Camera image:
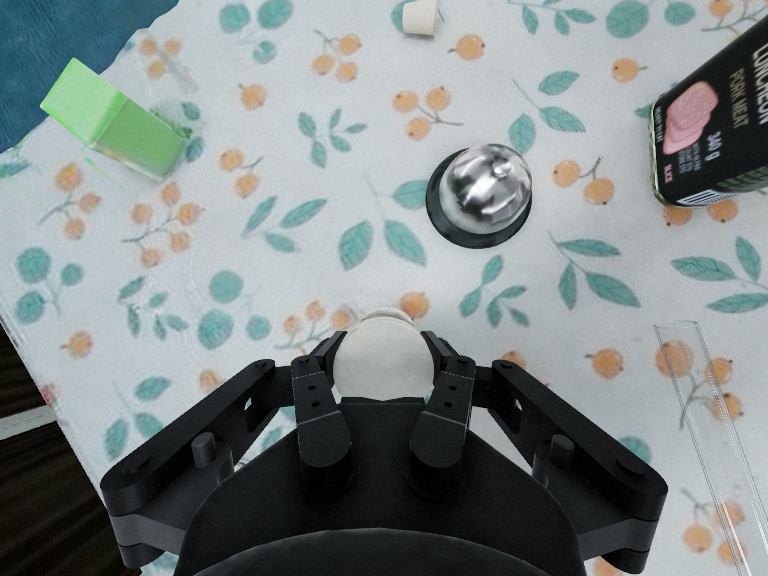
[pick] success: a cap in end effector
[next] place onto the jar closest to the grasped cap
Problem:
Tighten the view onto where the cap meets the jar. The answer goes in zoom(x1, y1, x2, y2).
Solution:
zoom(290, 250, 480, 440)
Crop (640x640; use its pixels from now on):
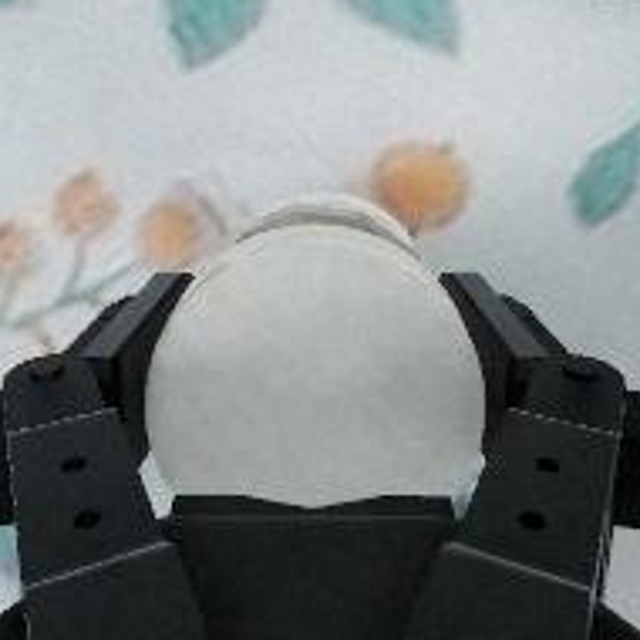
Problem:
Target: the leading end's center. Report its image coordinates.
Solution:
(315, 378)
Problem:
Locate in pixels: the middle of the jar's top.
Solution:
(312, 337)
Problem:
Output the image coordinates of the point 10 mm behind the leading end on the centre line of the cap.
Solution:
(314, 403)
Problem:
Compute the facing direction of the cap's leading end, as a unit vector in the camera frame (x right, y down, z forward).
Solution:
[0.01, -0.08, 1.00]
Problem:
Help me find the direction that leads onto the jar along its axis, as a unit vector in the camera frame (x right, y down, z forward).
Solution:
[0.06, 0.05, 1.00]
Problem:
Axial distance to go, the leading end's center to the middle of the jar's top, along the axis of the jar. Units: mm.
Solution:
Hard to tell from nearly end-on: probably 0 to 9 mm. A side view would help.
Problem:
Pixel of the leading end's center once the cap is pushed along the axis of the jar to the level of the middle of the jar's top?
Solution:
(317, 371)
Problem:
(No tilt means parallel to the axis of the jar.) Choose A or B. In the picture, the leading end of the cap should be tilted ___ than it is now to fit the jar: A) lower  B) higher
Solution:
A
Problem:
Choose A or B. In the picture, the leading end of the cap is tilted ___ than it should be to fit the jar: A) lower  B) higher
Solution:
B
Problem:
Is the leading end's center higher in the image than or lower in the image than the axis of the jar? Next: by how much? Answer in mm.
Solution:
6.1 mm lower
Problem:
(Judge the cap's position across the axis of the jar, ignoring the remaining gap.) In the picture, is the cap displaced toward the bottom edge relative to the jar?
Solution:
Yes
